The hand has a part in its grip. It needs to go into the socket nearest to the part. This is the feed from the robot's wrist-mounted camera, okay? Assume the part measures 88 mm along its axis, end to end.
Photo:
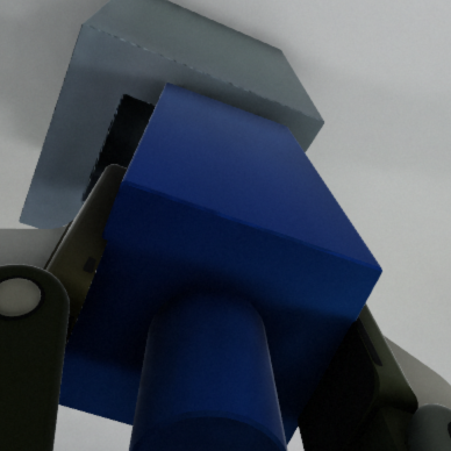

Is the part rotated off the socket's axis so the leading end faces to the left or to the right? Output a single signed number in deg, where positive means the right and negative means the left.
1
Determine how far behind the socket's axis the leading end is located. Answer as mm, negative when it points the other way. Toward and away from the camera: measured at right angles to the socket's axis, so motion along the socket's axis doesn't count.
-12
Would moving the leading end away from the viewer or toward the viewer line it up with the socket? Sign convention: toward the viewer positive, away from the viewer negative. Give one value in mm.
-12
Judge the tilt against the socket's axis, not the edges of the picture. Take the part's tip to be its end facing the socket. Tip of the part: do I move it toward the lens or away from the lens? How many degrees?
Toward the lens, 11°
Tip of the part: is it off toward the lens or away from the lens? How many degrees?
Away from the lens, 11°
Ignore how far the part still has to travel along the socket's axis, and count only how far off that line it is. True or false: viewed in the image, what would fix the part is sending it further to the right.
False
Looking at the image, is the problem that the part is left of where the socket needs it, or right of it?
It's right of it.
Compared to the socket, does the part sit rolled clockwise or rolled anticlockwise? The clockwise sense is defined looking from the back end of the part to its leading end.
anticlockwise
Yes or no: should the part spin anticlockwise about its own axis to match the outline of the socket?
no
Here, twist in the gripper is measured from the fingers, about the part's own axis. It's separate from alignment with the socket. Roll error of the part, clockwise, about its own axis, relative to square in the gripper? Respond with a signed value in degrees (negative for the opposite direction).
-1
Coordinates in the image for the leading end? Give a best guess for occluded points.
(204, 161)
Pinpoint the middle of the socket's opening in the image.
(165, 173)
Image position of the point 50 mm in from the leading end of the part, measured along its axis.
(205, 258)
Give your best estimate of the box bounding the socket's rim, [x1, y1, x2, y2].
[80, 93, 255, 240]
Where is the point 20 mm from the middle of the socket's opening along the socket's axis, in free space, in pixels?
(159, 211)
